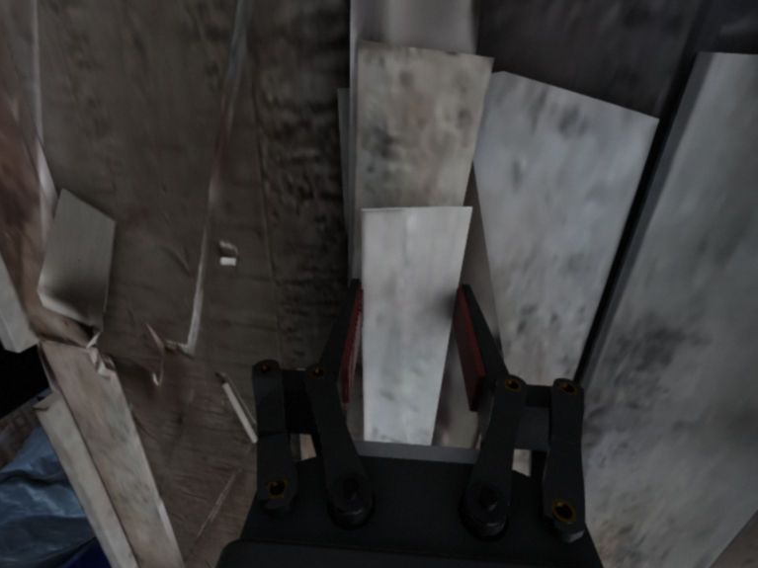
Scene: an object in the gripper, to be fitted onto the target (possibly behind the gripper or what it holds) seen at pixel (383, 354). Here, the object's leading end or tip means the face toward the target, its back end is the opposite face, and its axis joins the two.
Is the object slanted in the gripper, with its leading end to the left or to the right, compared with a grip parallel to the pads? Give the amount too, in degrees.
Can't tell exactly from this view: probably between 19° left and 22° right. A closer look or another angle would help.
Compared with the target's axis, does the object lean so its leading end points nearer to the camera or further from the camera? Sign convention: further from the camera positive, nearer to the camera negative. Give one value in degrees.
-2
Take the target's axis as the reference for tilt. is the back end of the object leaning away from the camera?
yes
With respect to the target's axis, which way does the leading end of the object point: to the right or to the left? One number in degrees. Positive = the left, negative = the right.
14
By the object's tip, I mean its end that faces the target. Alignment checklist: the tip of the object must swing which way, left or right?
right
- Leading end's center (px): [402, 375]
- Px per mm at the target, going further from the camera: 1.2
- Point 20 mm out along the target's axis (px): [377, 373]
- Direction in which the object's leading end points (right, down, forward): [-0.05, -0.48, 0.87]
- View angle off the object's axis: 44°
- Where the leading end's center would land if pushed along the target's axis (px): [406, 358]
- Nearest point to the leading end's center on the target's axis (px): [378, 371]
